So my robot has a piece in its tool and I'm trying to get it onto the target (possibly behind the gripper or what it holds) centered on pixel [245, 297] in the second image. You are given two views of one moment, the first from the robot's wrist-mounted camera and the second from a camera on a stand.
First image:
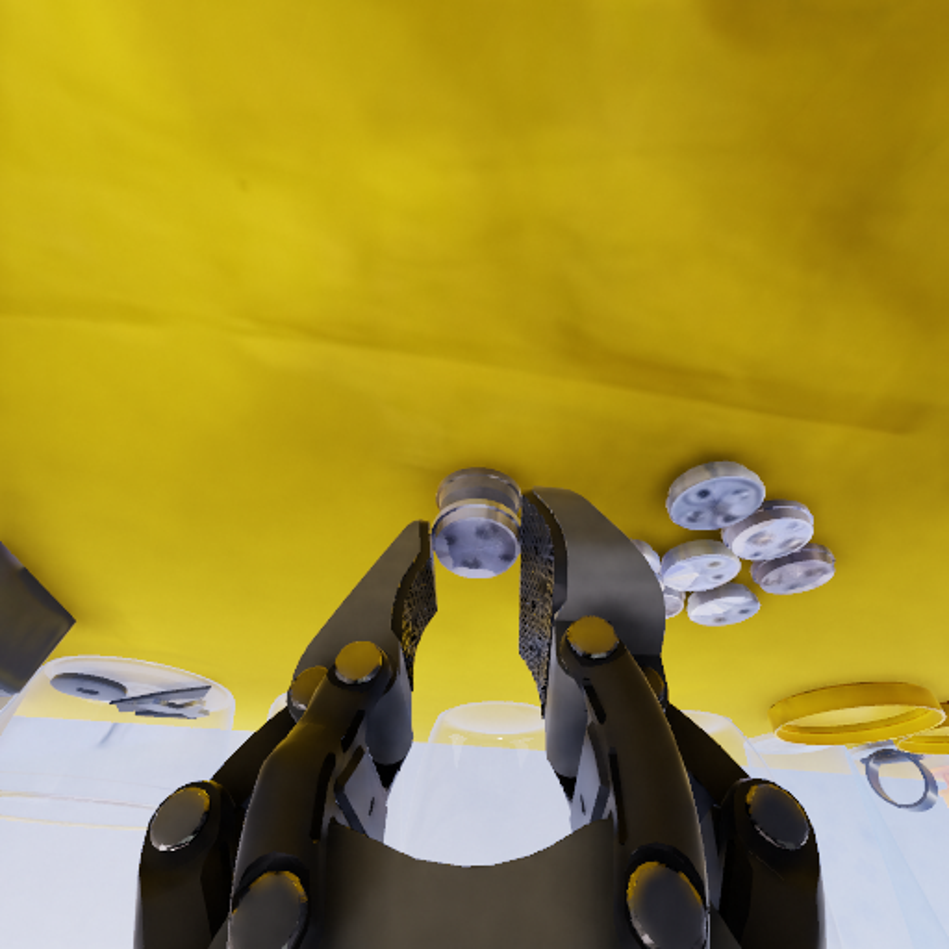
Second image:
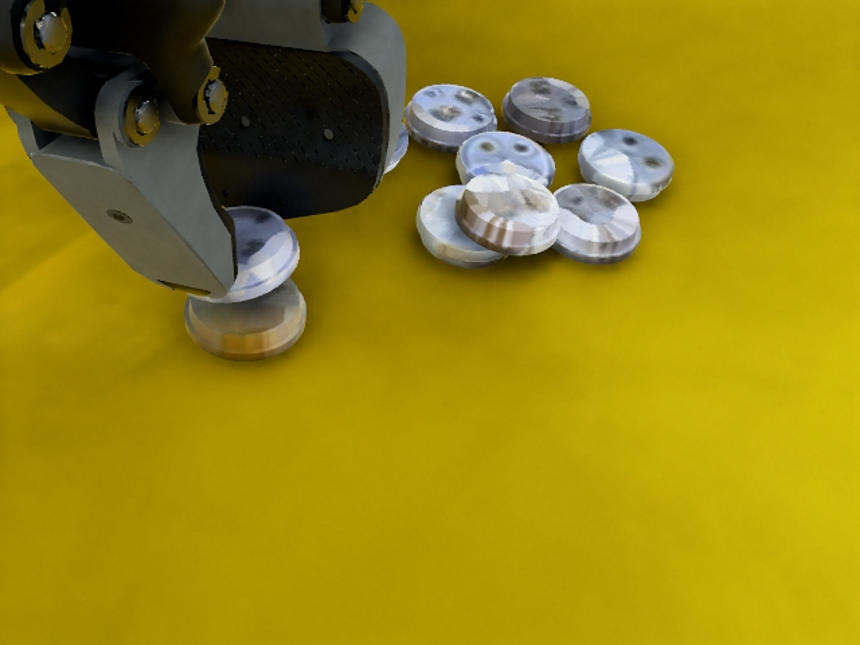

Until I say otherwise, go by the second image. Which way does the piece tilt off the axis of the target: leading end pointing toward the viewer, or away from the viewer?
Toward
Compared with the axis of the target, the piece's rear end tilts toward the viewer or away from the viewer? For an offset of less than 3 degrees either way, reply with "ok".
Away
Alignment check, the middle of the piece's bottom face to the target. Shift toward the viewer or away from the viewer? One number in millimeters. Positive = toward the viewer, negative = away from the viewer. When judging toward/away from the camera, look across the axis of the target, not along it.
0.8
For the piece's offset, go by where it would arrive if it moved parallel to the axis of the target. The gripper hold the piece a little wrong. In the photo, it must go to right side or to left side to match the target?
Right side
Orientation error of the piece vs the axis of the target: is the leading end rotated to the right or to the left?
Right
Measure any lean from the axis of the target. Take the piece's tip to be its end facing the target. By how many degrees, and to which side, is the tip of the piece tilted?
11° to the right
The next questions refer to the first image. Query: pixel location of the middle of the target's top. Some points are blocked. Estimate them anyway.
(478, 511)
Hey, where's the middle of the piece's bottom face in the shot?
(477, 533)
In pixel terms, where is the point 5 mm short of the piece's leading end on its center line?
(476, 545)
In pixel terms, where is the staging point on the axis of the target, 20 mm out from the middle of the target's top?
(476, 570)
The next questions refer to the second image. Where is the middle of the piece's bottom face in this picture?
(237, 264)
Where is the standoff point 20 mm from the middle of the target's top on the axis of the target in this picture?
(244, 225)
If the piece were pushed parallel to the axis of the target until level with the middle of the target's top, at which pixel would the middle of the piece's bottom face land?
(238, 294)
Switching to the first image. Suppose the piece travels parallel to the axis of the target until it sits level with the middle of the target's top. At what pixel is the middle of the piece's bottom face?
(478, 508)
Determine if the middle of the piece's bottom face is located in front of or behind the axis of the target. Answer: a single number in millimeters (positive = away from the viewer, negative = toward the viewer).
-1.7
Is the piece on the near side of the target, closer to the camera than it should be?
Yes
